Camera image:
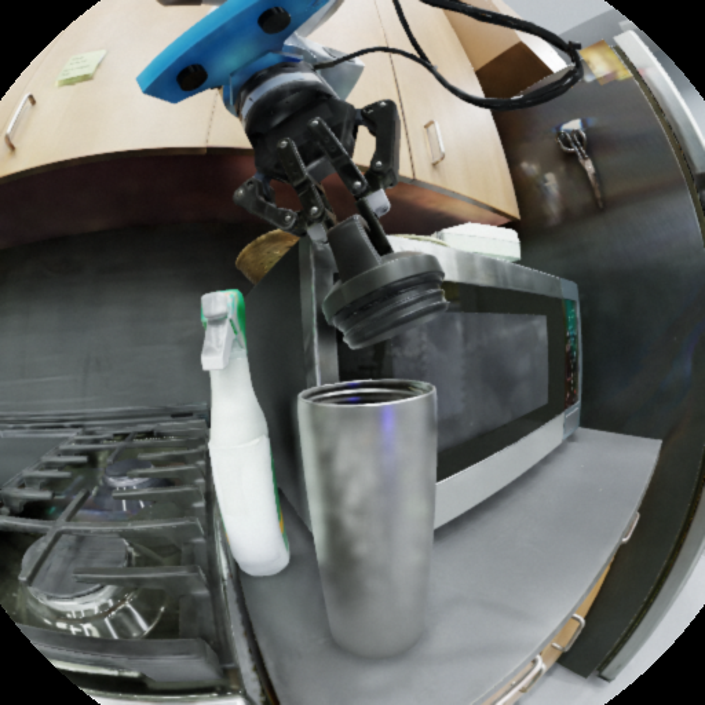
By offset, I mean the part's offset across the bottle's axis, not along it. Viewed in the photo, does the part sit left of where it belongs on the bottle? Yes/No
No
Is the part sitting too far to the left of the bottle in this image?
No
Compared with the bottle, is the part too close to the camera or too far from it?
Too far
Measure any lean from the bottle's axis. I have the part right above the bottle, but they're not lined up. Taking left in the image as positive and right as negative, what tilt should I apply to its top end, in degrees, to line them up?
-18.9°
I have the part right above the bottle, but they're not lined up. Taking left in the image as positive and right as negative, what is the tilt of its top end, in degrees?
18.9°
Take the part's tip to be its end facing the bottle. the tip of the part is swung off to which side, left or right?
right
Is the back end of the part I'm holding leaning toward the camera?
No.
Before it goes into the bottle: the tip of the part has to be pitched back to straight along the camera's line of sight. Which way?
Away from the lens
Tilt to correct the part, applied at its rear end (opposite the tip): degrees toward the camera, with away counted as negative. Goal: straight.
4.5°
